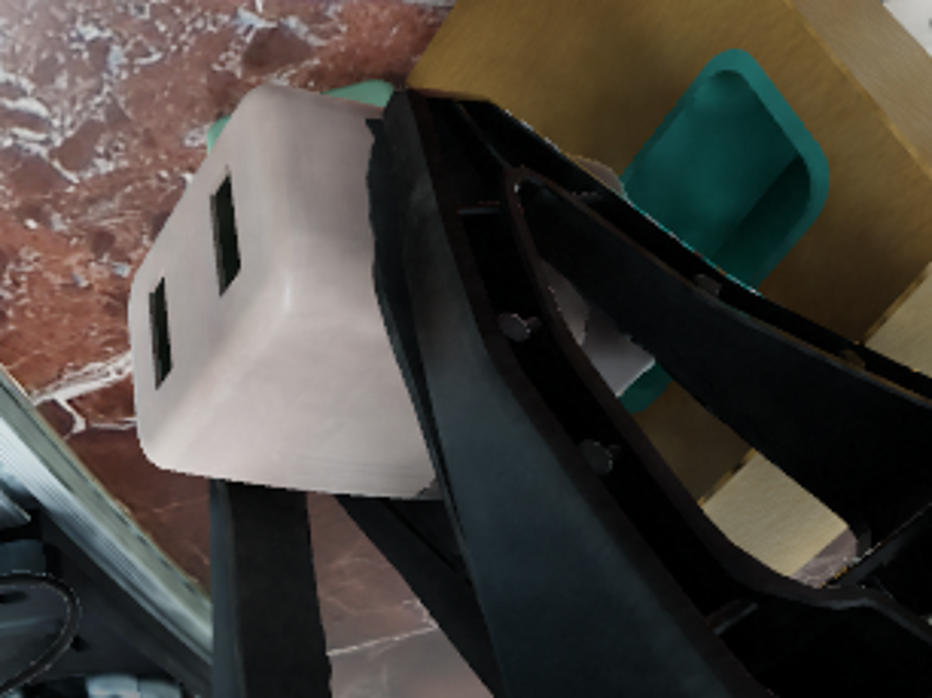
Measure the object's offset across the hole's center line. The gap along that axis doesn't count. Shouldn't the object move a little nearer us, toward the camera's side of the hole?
No
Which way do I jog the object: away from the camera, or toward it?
away
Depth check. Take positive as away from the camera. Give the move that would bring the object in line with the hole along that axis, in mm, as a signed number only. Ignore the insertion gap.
+4.3
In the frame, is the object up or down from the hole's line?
It's down from the line in the frame.
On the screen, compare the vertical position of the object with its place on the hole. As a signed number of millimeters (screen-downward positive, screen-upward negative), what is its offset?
+16.0 mm
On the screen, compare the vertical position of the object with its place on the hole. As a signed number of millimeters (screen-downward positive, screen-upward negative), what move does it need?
-16.0 mm
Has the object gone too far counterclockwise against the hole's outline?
No
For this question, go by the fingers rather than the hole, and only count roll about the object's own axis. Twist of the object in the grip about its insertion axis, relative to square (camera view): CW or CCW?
CW
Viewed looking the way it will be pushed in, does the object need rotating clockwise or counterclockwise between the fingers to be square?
counterclockwise
